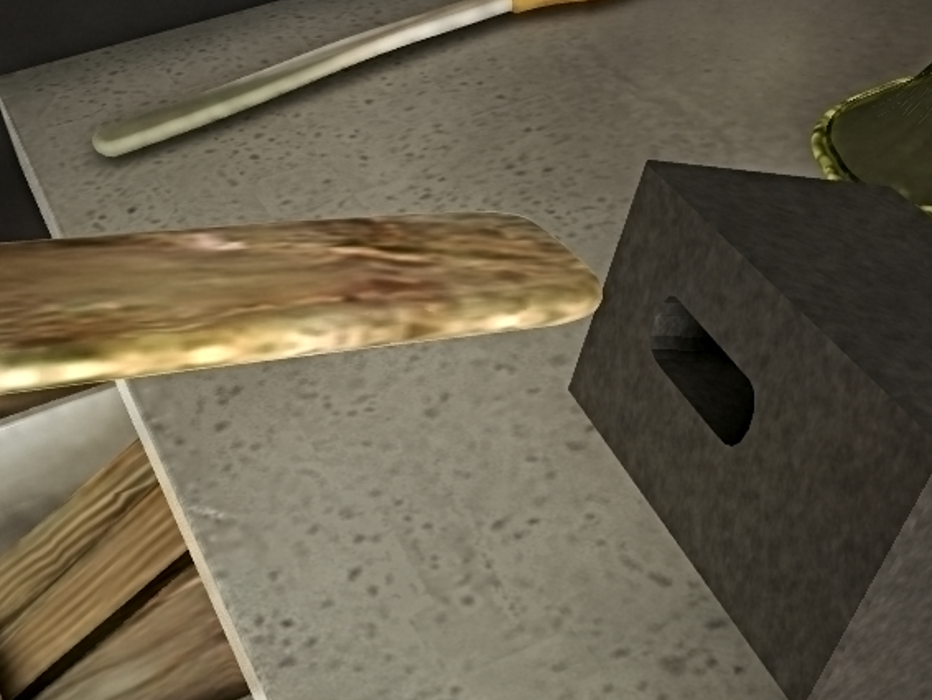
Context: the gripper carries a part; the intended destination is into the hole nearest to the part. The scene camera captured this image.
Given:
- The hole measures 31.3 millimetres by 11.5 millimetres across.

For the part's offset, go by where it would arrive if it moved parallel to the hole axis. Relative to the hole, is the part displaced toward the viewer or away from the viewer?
Toward the viewer
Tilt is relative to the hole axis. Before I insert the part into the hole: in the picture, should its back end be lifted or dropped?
Lifted
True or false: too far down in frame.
False
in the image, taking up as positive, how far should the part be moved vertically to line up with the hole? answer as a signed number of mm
-14.7 mm
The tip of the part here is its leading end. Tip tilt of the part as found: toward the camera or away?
As found, the tip is tilted 8.7° away from the camera.
